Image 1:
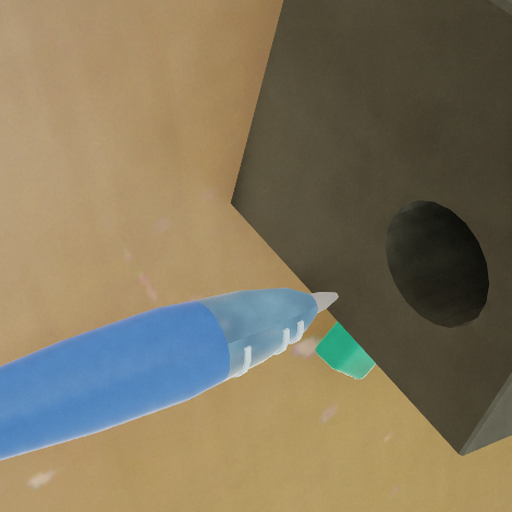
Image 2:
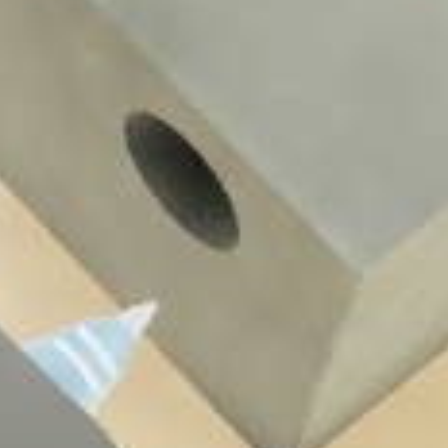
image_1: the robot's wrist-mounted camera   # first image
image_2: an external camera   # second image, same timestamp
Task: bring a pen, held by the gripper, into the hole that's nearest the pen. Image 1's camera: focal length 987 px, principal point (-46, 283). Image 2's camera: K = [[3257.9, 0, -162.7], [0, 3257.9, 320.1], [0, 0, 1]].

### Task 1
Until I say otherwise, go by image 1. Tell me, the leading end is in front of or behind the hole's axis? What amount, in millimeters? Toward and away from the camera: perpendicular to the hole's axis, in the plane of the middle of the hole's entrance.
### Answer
behind, 8.0 mm
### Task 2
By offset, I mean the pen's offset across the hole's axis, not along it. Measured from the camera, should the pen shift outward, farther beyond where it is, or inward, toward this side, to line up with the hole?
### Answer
Inward
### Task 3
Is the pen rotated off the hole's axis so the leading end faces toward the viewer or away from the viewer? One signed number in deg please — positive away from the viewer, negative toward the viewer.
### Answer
-1
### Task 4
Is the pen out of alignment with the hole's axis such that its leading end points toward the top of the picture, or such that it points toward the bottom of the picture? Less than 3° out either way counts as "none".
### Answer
none
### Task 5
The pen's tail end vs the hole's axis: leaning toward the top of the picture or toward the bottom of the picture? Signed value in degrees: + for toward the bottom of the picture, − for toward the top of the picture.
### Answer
0
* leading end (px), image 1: (336, 295)
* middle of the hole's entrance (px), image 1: (434, 264)
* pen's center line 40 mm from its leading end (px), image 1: (47, 397)
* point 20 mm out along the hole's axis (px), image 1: (294, 314)
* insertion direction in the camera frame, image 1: [0.92, -0.29, 0.26]
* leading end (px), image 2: (154, 304)
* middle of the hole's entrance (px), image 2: (181, 181)
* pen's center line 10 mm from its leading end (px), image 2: (73, 368)
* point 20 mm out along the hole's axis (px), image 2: (17, 306)
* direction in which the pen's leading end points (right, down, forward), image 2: [0.77, -0.59, 0.25]
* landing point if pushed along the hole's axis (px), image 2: (222, 251)
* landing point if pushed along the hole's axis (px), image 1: (391, 275)
